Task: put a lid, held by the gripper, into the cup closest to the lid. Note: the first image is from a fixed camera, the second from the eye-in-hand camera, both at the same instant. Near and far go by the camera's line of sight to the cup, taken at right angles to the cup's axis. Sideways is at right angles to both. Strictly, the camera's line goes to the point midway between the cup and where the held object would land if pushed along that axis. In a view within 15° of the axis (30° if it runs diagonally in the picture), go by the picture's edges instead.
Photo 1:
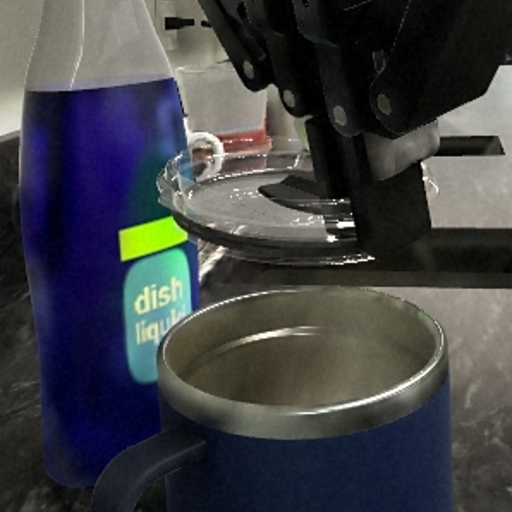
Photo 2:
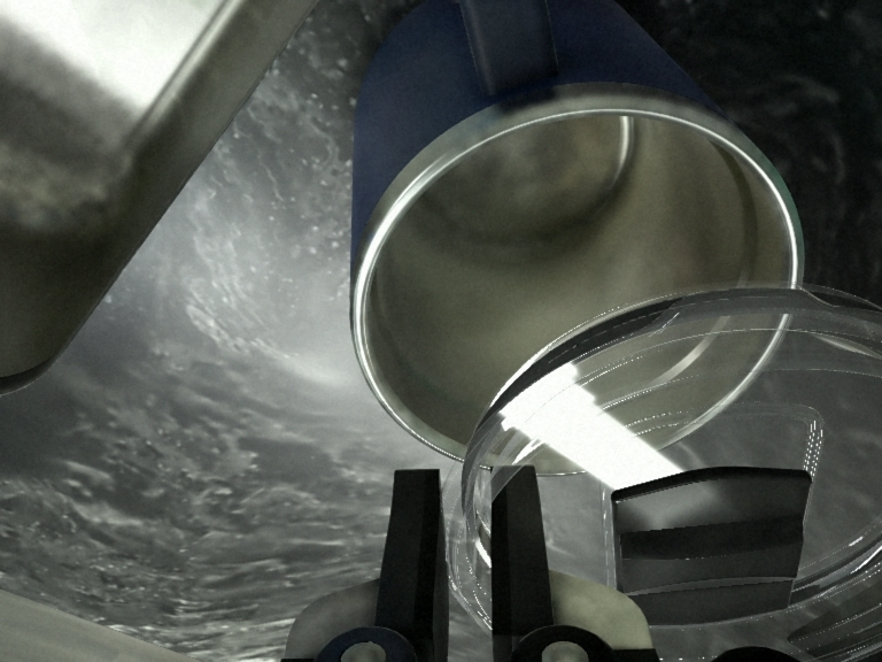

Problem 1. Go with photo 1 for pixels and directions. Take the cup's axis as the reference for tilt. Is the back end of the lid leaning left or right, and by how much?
Right, 5°
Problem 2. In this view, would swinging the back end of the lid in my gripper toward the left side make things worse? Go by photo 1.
No
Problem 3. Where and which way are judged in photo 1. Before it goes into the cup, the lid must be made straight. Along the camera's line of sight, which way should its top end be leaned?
Away from the camera
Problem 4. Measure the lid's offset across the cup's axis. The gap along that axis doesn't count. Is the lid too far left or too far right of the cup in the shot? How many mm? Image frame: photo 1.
Right, 0.7 mm
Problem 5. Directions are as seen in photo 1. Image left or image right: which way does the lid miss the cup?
Image right
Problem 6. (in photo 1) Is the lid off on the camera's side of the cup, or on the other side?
the other side
